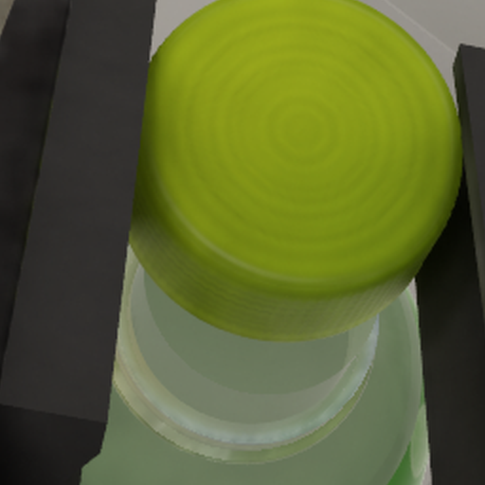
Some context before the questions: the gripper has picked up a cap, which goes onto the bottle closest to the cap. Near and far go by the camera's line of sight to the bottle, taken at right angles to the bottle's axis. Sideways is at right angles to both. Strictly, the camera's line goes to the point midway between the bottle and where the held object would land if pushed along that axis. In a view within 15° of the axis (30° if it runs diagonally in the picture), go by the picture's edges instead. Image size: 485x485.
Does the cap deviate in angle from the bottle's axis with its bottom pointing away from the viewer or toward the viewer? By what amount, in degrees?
0 degrees
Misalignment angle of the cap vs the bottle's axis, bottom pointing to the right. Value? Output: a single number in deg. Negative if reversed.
0
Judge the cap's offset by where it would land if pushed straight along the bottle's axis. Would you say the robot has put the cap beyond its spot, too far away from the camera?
No
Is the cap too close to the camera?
Yes.
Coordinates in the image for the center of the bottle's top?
[263, 276]
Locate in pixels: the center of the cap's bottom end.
[277, 183]
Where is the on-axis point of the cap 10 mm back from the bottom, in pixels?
[296, 142]
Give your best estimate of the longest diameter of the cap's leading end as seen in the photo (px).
329 px
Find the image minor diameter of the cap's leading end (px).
302 px
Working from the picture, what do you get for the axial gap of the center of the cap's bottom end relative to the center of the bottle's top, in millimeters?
31.1 mm
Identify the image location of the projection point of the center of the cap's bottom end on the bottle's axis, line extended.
[319, 170]
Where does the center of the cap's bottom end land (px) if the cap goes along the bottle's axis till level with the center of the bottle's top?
[225, 288]
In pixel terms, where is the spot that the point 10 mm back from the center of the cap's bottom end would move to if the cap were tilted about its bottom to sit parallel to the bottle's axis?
[296, 143]
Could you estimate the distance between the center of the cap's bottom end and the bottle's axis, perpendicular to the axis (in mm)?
4.3 mm
